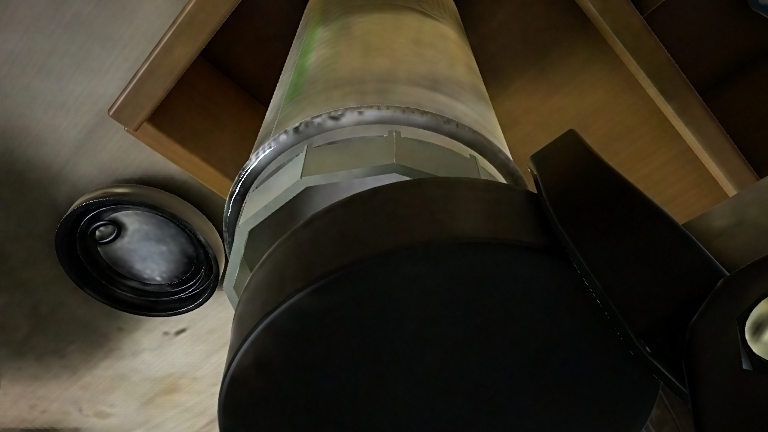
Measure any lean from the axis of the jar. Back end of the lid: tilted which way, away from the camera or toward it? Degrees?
Toward the camera, 5°
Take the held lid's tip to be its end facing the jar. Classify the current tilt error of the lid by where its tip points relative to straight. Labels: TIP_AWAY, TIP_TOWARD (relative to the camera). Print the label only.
TIP_AWAY
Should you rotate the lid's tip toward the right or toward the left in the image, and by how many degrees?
Toward the right, 5°
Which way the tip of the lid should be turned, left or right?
It should be turned to the right.
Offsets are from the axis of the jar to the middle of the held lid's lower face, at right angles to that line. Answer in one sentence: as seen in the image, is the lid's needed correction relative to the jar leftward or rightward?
Its needed correction is leftward.
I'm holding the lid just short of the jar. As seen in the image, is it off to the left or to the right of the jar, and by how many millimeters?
To the right, 6.3 mm
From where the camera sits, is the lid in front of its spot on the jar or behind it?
behind
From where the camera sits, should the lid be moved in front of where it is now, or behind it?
in front
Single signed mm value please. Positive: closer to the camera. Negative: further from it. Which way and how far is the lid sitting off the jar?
-1.1
